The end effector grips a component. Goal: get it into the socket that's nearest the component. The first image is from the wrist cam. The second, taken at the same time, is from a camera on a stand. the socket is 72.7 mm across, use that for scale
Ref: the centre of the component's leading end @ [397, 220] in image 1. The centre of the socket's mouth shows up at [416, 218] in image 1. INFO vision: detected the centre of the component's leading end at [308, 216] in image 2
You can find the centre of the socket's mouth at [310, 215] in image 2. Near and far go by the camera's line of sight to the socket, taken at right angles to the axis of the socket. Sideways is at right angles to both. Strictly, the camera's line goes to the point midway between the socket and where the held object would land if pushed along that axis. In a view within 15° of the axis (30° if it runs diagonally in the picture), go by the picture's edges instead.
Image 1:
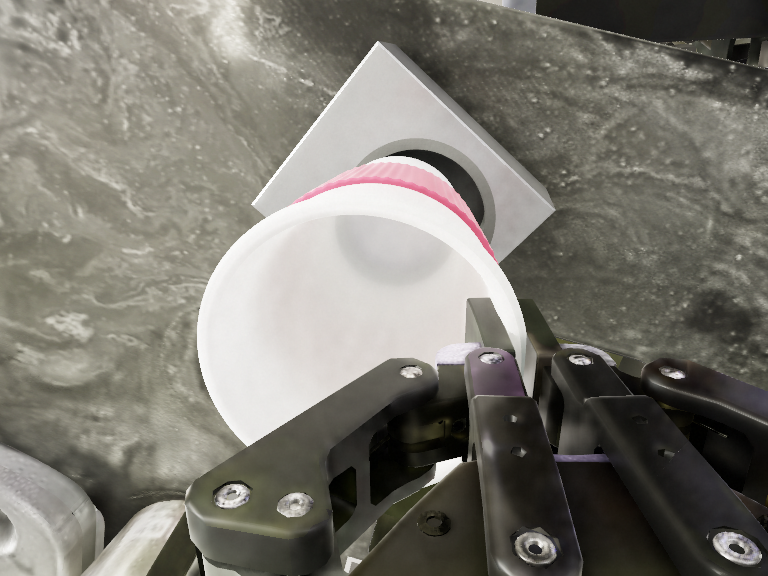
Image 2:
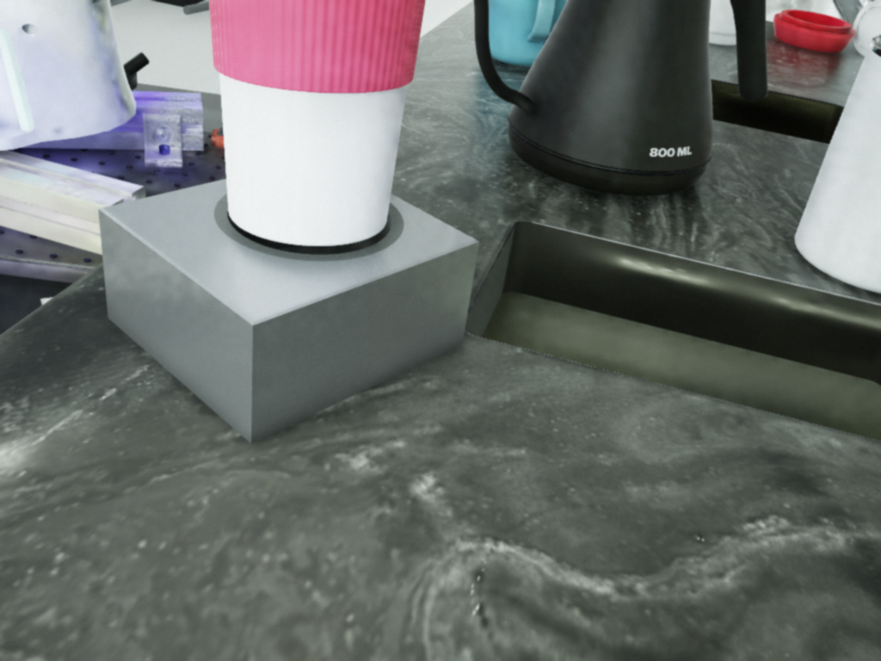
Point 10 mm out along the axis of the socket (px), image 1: [413, 223]
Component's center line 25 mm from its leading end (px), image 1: [394, 232]
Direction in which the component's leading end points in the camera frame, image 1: [0.09, -0.35, 0.93]
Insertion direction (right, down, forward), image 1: [0.17, -0.37, 0.91]
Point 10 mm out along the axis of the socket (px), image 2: [311, 195]
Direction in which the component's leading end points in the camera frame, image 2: [-0.11, 0.88, 0.46]
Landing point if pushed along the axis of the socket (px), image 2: [308, 225]
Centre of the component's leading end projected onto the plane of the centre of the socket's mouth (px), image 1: [398, 218]

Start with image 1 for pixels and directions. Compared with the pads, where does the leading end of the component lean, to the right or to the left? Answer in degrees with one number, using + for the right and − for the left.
+4

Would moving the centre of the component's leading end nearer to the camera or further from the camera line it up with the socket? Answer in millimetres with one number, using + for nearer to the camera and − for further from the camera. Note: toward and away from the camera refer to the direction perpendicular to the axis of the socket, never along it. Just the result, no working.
+5

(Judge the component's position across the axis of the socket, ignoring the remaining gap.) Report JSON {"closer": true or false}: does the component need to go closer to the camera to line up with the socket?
{"closer": true}

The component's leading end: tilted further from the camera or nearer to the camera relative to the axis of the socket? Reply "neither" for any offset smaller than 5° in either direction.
neither

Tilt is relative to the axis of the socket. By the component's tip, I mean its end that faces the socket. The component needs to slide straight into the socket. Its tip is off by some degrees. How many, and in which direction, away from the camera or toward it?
3 degrees, away from the camera.

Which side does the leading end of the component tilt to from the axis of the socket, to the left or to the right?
Left

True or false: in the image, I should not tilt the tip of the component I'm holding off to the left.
True

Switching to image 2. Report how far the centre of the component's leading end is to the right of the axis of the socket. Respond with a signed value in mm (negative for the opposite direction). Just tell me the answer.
-1
